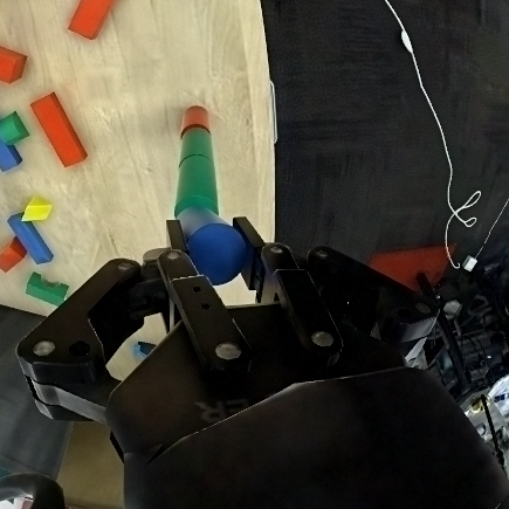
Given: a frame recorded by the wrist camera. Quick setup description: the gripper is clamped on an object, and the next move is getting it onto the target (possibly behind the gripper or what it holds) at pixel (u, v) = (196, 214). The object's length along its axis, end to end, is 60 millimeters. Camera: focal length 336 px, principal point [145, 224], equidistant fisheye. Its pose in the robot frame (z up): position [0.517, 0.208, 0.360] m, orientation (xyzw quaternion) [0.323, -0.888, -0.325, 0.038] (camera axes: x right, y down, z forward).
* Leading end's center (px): [196, 229]
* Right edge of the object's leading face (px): [219, 229]
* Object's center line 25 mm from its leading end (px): [203, 238]
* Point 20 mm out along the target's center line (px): [195, 233]
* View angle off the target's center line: 35.3°
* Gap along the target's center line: 15 mm
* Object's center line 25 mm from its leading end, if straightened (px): [195, 256]
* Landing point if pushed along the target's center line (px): [197, 215]
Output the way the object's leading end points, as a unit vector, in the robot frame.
[-0.17, 0.44, -0.88]
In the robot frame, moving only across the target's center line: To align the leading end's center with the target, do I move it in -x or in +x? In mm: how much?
0 mm
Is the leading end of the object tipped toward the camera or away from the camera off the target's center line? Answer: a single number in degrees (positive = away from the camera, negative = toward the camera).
26.6
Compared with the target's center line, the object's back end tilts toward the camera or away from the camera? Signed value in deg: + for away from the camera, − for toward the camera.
-26.6
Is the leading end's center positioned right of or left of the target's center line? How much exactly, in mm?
0 mm
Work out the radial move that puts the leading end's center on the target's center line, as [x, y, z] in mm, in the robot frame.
[0.5, 0.1, 0.0]
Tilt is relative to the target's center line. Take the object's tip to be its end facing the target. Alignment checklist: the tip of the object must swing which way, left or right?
right
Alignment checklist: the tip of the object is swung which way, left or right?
left
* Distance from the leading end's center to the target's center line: 0 mm
